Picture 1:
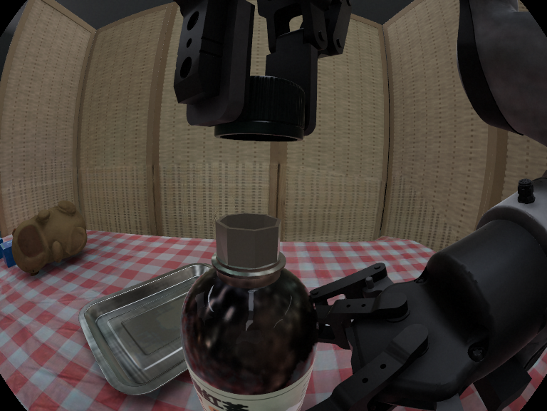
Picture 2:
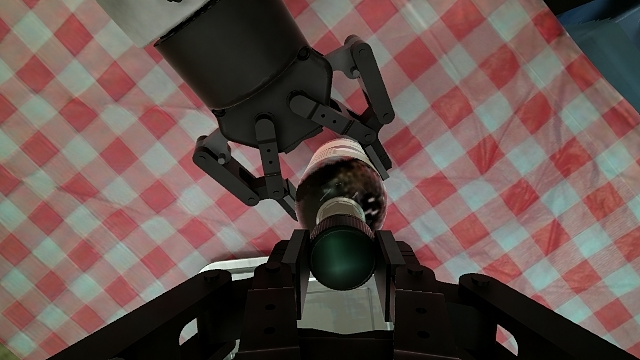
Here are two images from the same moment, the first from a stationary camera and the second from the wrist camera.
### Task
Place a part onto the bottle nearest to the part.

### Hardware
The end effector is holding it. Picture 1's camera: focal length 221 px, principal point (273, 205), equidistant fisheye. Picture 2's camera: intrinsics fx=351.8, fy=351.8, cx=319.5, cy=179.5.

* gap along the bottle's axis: 29.2 mm
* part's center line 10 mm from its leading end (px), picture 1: (260, 109)
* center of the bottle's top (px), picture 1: (248, 220)
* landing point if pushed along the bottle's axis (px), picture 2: (341, 222)
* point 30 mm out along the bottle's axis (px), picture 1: (250, 136)
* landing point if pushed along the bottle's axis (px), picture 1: (256, 223)
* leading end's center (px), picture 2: (342, 244)
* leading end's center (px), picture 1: (258, 138)
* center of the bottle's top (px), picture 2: (340, 230)

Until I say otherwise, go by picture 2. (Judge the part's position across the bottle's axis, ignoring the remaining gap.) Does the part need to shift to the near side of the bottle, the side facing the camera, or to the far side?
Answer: far

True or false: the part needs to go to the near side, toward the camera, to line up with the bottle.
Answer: False
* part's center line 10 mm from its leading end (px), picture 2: (342, 252)

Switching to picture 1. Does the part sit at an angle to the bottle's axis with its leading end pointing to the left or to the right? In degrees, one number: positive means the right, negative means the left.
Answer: -1

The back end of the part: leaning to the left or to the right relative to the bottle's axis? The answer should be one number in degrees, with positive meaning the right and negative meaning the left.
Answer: 1

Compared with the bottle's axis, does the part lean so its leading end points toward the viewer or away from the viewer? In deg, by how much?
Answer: away, 1°

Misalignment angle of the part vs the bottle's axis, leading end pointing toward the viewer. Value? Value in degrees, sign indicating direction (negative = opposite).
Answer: -1
